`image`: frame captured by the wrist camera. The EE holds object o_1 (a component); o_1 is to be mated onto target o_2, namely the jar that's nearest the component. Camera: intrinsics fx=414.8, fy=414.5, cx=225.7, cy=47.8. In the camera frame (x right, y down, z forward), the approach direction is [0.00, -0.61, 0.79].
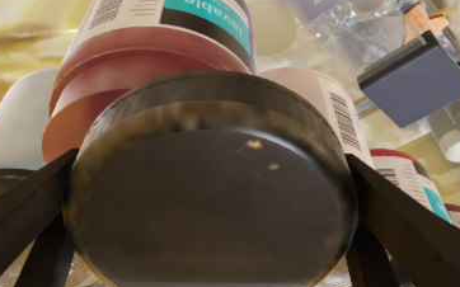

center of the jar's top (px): [148, 163]
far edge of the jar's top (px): [146, 218]
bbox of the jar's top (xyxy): [41, 88, 251, 218]
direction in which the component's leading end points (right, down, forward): [0.00, -0.44, 0.90]
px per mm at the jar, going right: 3.4
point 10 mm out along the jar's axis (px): [142, 193]
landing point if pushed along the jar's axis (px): [213, 146]
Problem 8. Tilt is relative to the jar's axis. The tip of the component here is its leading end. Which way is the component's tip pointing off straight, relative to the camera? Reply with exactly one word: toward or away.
away
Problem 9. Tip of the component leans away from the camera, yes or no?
Yes
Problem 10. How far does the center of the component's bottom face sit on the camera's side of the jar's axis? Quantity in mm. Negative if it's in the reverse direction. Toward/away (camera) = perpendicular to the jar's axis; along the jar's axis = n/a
+10.4
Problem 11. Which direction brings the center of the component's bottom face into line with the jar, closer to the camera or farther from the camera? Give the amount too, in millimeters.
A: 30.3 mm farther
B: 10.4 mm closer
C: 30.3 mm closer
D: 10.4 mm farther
D
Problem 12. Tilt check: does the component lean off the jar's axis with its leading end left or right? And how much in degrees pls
1.5° right
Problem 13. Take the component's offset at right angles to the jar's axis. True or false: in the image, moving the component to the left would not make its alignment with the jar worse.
True
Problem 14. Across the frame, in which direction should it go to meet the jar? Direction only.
left
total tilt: 11.5°
